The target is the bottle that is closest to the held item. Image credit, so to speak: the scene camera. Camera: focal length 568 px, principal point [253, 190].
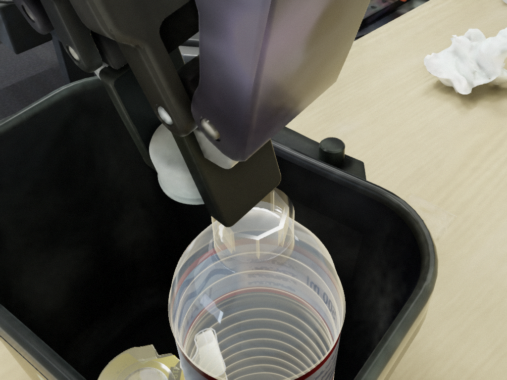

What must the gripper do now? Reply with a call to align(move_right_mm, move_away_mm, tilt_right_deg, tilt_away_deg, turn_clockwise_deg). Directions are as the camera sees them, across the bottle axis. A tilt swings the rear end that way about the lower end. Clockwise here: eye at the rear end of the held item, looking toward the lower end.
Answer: align(12.2, -4.9, 12, 2, 0)
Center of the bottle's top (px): [252, 211]
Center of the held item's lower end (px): [207, 165]
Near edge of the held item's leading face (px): [209, 203]
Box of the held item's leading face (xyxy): [159, 130, 256, 205]
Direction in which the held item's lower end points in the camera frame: [0.22, 0.64, 0.73]
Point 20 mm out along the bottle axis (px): [250, 163]
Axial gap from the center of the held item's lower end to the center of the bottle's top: 16 mm
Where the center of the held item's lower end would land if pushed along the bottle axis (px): [211, 203]
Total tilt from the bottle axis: 12 degrees
